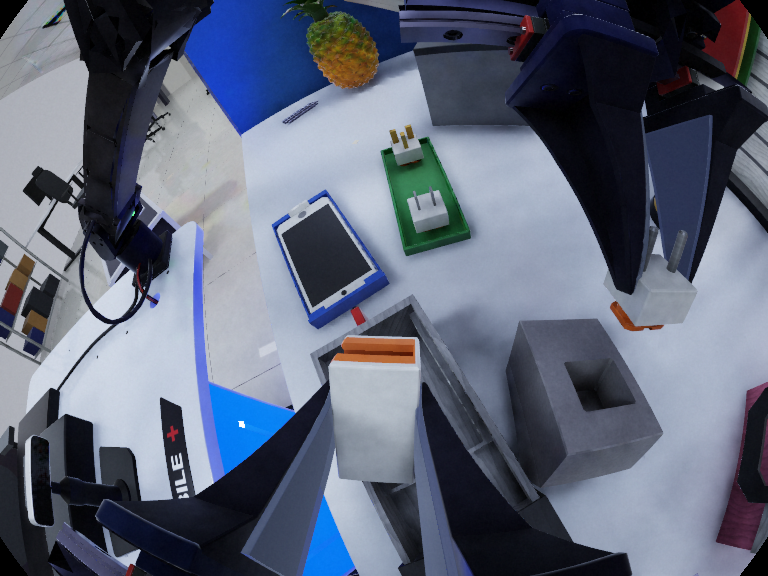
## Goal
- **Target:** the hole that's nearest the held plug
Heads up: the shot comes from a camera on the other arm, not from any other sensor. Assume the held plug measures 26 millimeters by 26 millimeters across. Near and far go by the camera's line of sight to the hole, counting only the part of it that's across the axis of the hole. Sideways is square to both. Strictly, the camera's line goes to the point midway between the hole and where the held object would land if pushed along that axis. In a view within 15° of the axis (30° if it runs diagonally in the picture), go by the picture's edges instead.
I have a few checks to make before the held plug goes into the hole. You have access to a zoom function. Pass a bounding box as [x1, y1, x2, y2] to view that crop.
[428, 150, 768, 490]
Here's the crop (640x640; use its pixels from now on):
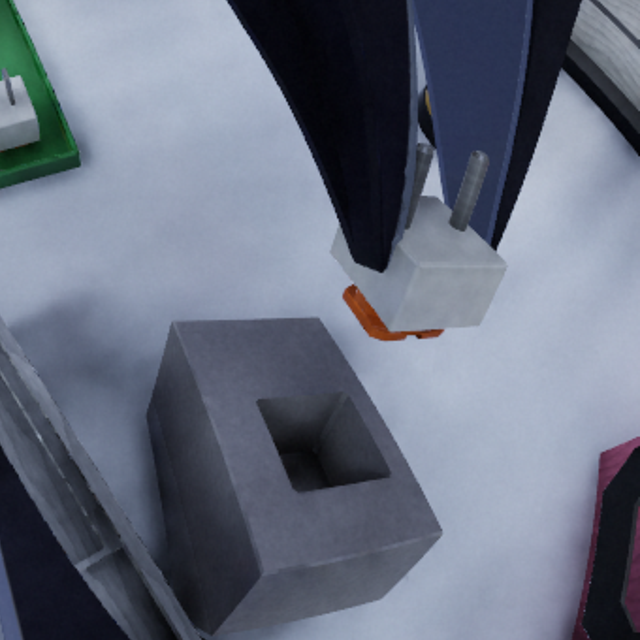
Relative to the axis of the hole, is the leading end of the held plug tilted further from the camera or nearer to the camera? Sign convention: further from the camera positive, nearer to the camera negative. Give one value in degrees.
1
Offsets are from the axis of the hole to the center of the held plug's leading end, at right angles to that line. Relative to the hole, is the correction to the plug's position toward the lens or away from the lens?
Toward the lens
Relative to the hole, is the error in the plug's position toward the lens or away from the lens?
Away from the lens
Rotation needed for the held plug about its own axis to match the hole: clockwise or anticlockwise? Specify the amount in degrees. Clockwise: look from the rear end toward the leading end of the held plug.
anticlockwise, 1°
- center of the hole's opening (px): (324, 437)
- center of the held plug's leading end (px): (393, 316)
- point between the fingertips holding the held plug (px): (418, 263)
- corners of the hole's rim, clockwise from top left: (254, 399), (346, 391), (393, 476), (294, 493)
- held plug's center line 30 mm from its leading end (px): (445, 179)
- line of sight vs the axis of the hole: 50°
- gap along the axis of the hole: 30 mm
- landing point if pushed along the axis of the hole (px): (340, 423)
